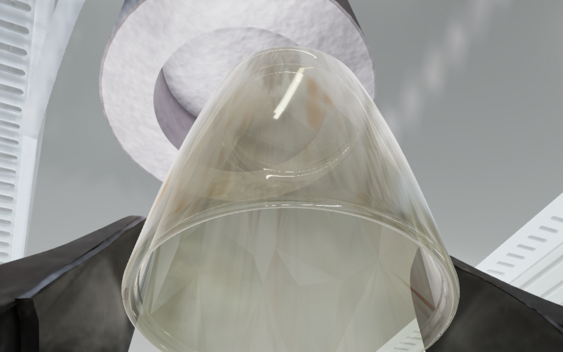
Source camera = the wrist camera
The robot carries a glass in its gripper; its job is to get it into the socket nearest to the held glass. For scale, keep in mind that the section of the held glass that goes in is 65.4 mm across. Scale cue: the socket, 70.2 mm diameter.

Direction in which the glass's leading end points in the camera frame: [0.01, -0.67, 0.74]

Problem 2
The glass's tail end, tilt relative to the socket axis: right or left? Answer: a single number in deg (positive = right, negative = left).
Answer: -5.5

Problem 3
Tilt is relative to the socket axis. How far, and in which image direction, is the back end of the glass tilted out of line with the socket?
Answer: 5.5° to the left
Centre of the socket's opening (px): (242, 108)

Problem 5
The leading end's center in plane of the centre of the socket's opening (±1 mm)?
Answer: No
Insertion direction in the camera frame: [-0.08, -0.68, 0.73]
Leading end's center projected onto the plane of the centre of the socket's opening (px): (284, 80)
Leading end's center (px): (289, 116)
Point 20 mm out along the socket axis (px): (243, 139)
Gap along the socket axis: 23.6 mm

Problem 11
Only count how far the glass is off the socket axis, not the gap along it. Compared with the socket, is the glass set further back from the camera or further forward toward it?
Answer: Further forward

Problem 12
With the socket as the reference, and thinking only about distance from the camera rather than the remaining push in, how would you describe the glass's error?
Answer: Closer to the camera than the target
